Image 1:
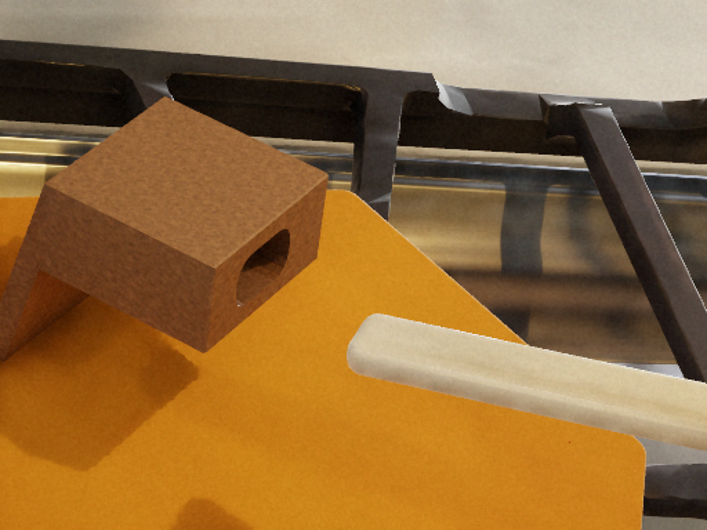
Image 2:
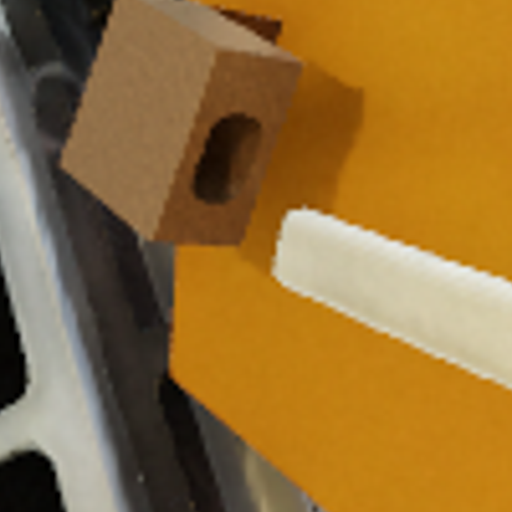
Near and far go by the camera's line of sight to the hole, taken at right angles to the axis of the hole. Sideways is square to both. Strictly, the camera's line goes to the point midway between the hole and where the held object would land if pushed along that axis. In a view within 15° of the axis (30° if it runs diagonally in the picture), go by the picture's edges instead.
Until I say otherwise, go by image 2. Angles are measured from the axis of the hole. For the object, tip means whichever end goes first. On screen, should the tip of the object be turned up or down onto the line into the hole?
up
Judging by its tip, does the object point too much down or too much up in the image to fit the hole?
down
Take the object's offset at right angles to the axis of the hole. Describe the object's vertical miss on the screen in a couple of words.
Too far down
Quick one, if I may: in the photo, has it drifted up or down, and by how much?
Down, 6.4 mm
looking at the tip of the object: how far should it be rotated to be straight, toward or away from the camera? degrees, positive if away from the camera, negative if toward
-11°
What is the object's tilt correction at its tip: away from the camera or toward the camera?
The tip needs 11° toward the camera.
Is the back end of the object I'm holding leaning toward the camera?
Yes.
